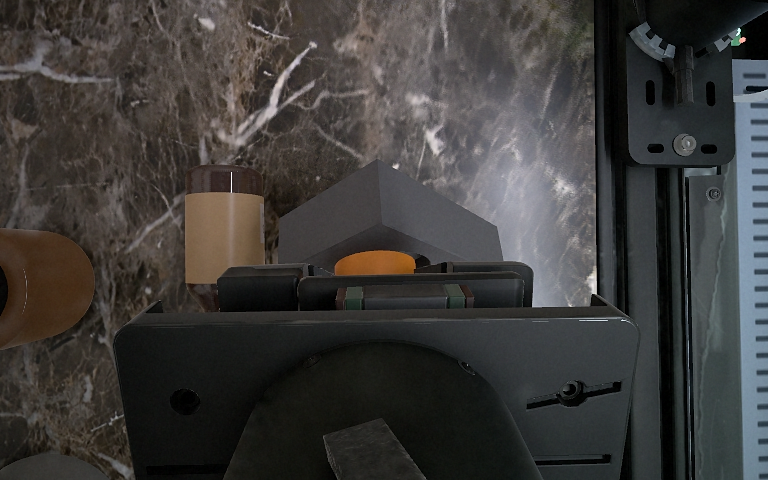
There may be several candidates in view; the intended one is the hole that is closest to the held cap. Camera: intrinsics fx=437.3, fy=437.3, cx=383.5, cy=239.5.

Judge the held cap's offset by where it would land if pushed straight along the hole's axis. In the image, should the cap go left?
No
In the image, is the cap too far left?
Yes
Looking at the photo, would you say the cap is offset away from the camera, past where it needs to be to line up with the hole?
No
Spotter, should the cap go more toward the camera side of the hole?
No
